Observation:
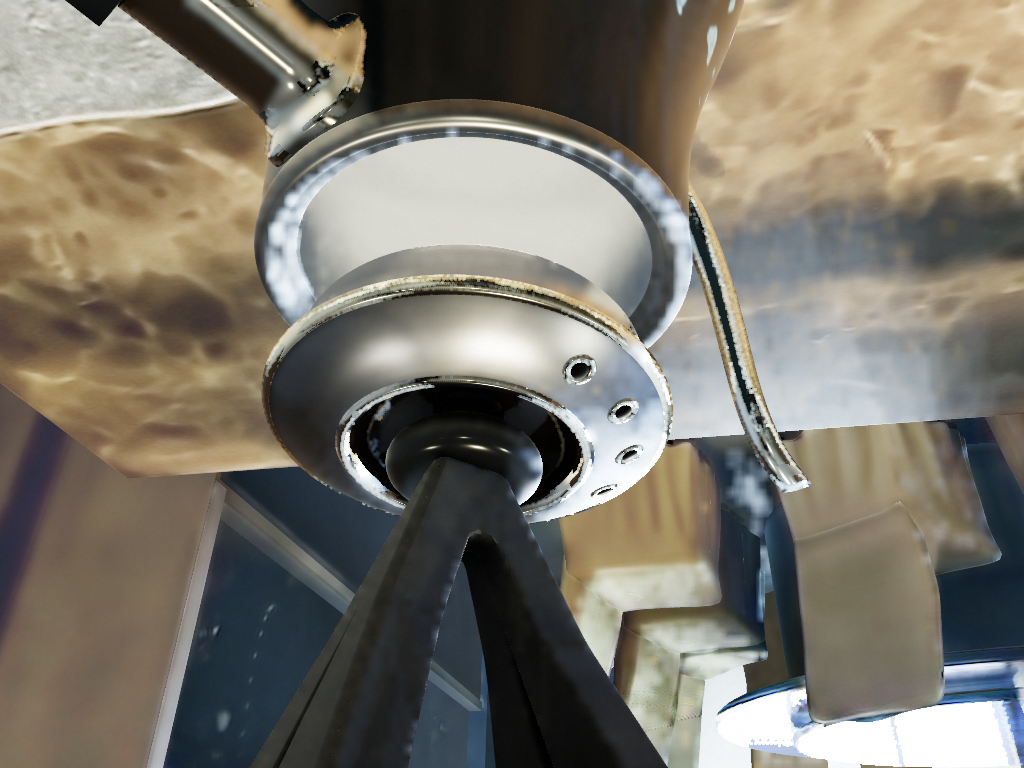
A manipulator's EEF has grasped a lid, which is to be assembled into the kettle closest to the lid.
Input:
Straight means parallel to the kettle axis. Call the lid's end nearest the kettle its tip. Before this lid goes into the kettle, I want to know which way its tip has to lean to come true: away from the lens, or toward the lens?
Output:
Toward the lens

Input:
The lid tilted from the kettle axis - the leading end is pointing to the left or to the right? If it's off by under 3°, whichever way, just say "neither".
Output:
neither

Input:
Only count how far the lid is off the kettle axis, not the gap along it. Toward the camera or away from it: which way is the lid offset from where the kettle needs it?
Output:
Away

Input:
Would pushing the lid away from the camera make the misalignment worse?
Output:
Yes

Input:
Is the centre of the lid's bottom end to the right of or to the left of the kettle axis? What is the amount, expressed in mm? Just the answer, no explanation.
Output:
Right, 1 mm

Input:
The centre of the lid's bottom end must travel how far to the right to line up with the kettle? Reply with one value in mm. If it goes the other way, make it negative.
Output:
-1

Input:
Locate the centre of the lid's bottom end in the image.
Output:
(472, 369)

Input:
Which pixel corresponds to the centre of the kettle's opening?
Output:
(474, 291)

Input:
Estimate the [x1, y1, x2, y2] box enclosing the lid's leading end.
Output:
[301, 240, 643, 461]

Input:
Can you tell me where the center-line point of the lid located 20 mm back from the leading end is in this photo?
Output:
(465, 449)

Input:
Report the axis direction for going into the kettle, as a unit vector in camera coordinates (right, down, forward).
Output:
[0.02, -0.84, 0.54]

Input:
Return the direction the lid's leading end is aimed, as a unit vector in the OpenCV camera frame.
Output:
[0.03, -0.78, 0.62]

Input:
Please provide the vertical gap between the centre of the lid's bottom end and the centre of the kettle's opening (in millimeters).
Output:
17 mm

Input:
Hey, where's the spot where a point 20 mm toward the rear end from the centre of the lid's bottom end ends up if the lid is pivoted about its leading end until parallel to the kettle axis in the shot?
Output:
(467, 455)

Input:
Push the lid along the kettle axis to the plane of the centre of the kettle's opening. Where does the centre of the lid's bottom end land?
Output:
(475, 306)
